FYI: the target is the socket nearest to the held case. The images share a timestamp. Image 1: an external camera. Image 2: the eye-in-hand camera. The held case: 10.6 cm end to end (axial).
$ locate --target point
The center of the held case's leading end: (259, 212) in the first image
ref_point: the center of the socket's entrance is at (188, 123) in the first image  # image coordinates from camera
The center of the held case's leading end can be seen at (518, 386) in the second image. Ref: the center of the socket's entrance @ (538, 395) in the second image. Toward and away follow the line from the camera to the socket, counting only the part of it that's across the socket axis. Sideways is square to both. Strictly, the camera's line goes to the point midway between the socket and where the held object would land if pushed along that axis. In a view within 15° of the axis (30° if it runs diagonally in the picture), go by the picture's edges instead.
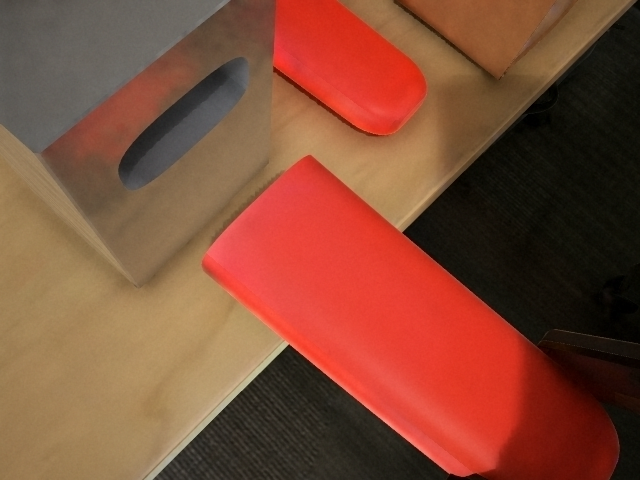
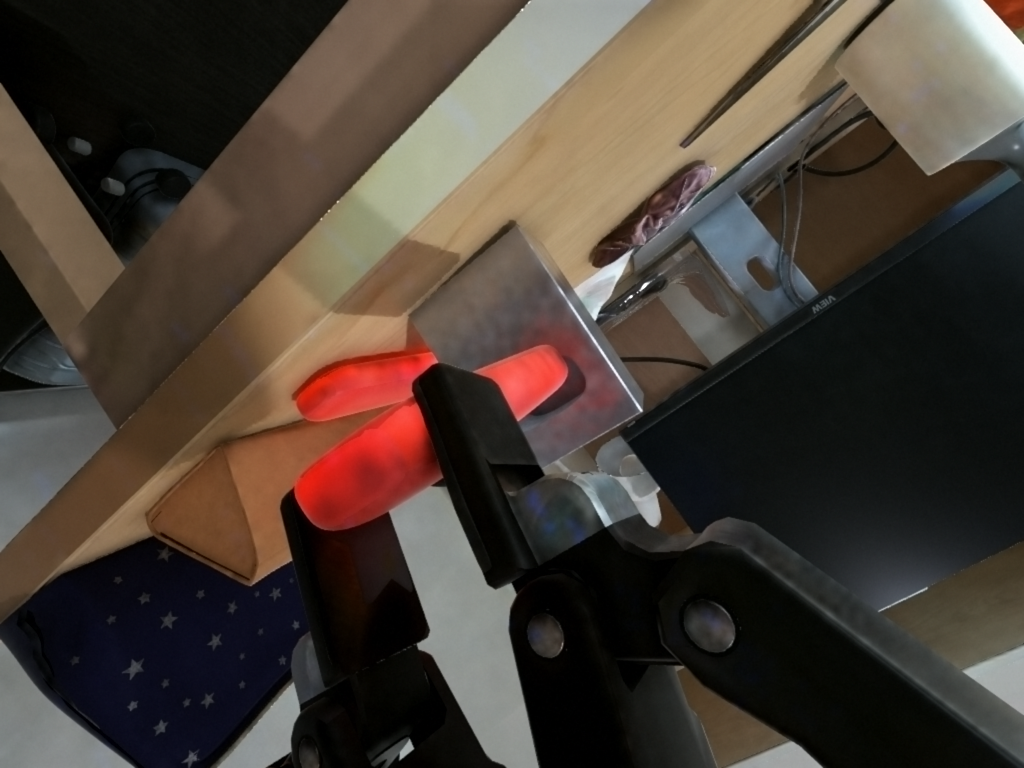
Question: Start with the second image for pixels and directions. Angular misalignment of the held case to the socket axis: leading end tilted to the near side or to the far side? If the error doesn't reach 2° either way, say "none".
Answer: none

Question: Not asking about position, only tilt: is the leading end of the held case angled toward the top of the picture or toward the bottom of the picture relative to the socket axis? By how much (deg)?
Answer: up, 1°

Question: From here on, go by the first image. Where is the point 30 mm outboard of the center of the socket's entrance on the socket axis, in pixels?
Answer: (273, 193)

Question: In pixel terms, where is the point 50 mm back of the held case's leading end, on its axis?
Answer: (406, 335)

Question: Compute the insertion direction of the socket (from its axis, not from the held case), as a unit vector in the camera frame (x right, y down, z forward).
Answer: [-0.76, -0.63, 0.14]

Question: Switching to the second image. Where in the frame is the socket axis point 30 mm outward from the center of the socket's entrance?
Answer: (520, 407)

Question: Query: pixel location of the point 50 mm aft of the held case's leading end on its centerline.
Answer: (472, 413)

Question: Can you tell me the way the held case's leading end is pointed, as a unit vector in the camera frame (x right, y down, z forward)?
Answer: [0.28, -0.15, 0.95]

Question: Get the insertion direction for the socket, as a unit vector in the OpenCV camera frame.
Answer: [0.30, -0.14, 0.94]

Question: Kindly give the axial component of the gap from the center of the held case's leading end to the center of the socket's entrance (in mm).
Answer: 29 mm

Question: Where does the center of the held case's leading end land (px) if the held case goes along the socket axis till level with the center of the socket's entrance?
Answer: (536, 377)

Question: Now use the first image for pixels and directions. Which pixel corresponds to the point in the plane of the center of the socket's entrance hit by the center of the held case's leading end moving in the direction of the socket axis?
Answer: (181, 147)

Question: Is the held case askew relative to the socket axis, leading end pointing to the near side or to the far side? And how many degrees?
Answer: far side, 1°
